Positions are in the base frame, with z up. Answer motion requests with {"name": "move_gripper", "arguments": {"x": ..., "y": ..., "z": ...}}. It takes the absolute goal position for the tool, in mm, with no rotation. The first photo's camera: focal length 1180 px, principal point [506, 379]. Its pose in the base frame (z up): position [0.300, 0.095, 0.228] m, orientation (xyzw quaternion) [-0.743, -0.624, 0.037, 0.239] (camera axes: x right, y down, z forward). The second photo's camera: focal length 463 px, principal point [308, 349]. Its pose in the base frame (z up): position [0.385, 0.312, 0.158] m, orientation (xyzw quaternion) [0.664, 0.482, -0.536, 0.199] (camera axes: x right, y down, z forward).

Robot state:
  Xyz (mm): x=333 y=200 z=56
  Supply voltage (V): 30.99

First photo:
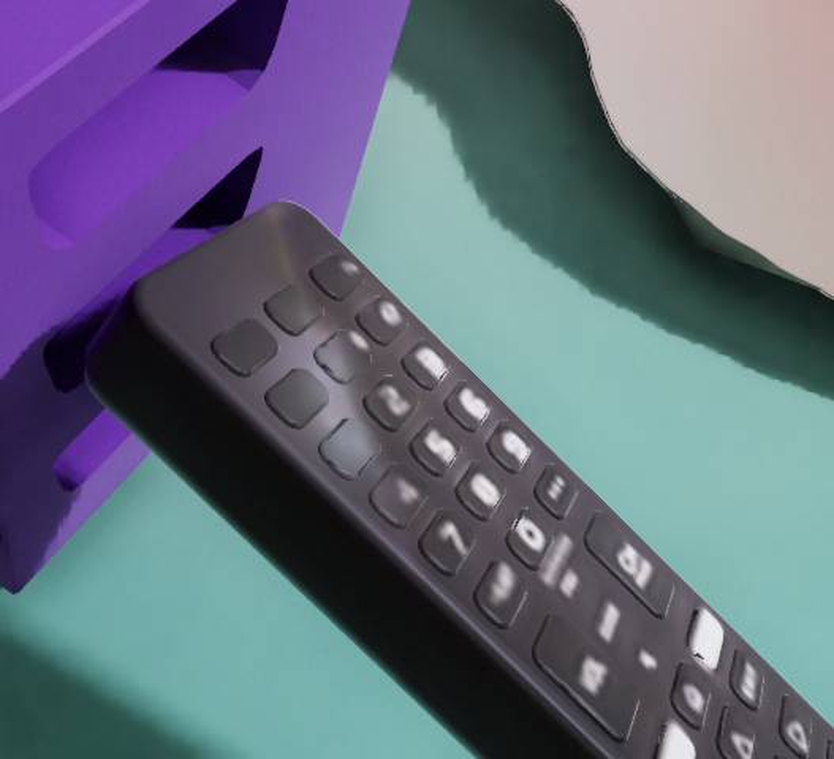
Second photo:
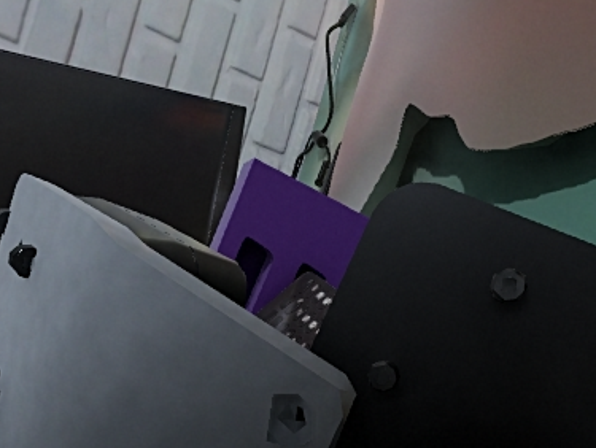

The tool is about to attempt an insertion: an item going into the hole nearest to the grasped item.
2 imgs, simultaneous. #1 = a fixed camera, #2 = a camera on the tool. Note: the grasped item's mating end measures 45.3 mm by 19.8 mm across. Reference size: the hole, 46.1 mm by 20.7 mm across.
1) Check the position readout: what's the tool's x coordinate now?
333

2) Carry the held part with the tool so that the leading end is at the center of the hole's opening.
{"name": "move_gripper", "arguments": {"x": 327, "y": 198, "z": 46}}

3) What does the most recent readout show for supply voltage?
30.99 V
